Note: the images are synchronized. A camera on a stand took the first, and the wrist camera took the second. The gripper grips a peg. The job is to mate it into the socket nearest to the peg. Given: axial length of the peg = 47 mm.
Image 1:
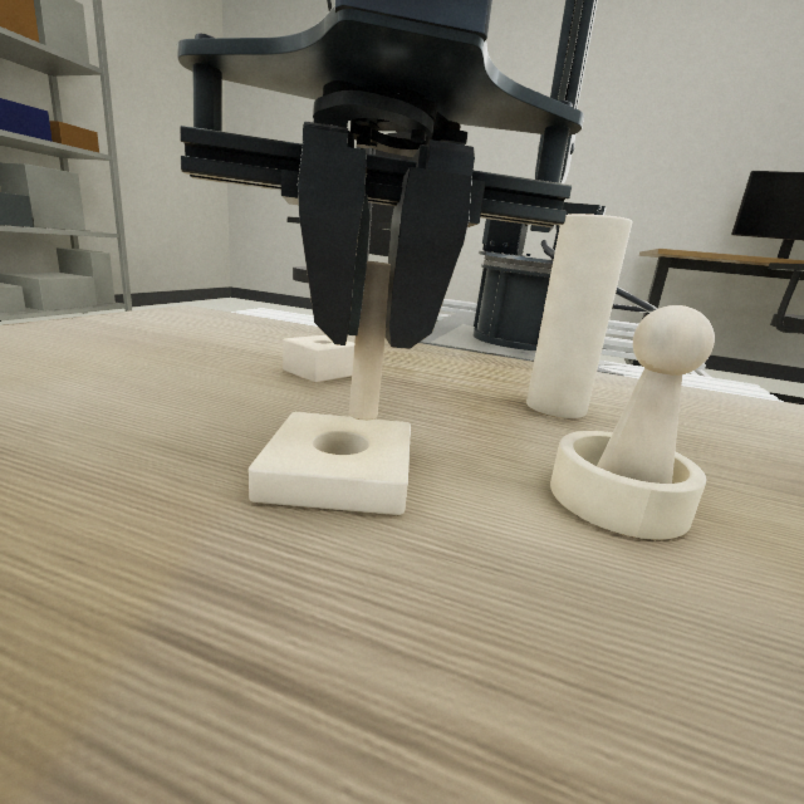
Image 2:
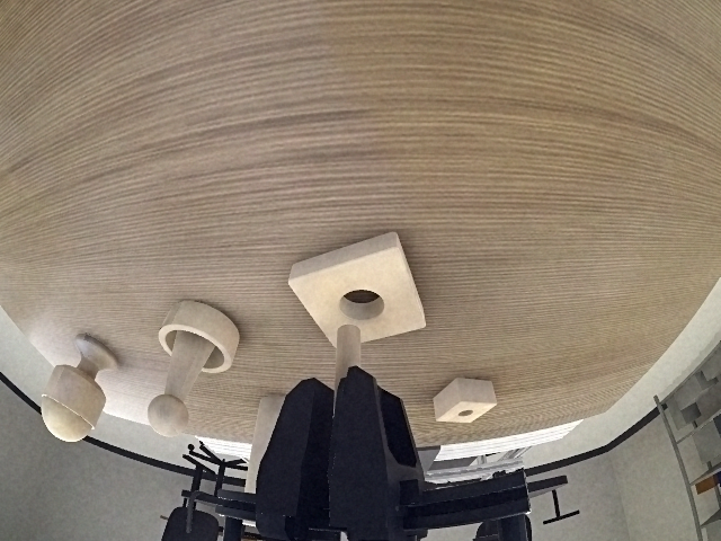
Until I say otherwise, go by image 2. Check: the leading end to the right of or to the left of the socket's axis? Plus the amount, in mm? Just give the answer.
left, 4.7 mm
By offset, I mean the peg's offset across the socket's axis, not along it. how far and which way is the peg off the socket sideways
4.7 mm left
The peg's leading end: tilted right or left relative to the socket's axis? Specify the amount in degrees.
left, 1°
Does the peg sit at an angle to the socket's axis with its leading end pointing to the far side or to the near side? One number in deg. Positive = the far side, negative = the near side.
-4
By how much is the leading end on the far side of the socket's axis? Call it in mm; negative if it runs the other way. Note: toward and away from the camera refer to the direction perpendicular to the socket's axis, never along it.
4.7
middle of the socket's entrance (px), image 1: (341, 441)
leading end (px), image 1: (363, 416)
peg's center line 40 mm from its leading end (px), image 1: (374, 285)
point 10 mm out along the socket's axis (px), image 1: (342, 411)
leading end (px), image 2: (348, 330)
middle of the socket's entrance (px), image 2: (361, 306)
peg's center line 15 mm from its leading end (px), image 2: (348, 364)
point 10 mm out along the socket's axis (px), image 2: (361, 326)
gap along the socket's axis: 8.2 mm
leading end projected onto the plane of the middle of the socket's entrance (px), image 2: (349, 314)
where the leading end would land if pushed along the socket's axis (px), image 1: (361, 440)
